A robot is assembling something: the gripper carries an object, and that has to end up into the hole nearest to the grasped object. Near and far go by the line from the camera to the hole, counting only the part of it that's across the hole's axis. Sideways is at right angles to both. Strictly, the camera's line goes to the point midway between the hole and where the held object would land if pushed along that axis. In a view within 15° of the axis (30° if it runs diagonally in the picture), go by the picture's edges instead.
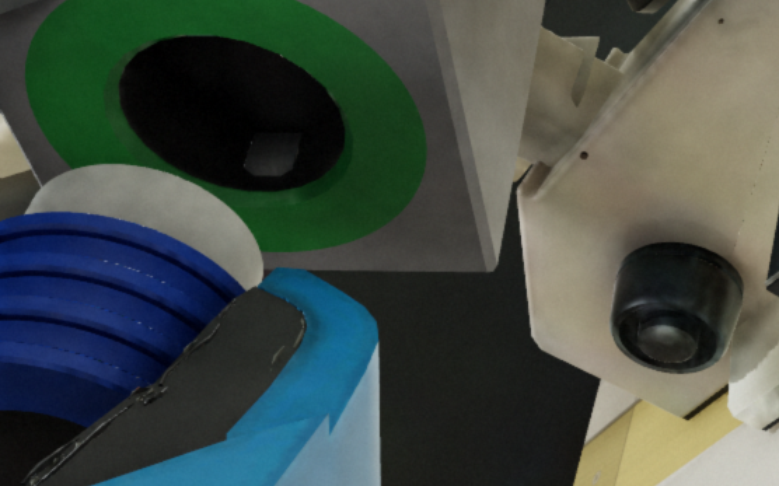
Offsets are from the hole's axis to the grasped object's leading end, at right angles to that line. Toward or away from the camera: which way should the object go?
Toward the camera
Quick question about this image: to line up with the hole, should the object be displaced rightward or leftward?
It should be displaced rightward.
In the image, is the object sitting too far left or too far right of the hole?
Left
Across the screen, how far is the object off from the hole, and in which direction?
4.6 mm to the left
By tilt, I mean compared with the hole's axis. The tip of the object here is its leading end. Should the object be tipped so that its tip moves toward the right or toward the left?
Its tip should move toward the left.
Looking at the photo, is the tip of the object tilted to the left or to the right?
To the right.
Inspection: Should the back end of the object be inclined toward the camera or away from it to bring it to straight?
The back end should be inclined 5° away from the camera.
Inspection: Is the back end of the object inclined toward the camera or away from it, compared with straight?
The back end is inclined 5° toward the camera.
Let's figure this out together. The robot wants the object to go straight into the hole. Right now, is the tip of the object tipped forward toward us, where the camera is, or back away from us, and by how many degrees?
Back away from us, 5 degrees.
